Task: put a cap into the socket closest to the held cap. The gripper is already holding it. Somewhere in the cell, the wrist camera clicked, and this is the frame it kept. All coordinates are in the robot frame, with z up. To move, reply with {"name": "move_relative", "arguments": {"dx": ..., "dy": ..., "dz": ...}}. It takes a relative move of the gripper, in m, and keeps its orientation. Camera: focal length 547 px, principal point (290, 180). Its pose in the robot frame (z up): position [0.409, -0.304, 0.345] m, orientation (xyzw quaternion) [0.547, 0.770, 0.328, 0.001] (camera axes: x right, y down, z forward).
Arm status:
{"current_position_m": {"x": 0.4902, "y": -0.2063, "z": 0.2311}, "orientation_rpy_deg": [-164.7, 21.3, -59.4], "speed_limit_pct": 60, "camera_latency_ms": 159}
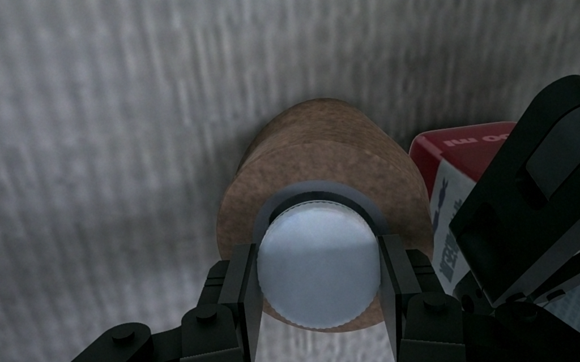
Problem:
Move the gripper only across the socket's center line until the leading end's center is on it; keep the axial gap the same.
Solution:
{"name": "move_relative", "arguments": {"dx": 0.0003, "dy": -0.0004, "dz": -0.0003}}
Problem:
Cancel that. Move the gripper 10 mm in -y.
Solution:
{"name": "move_relative", "arguments": {"dx": 0.0000, "dy": -0.0100, "dz": 0.0000}}
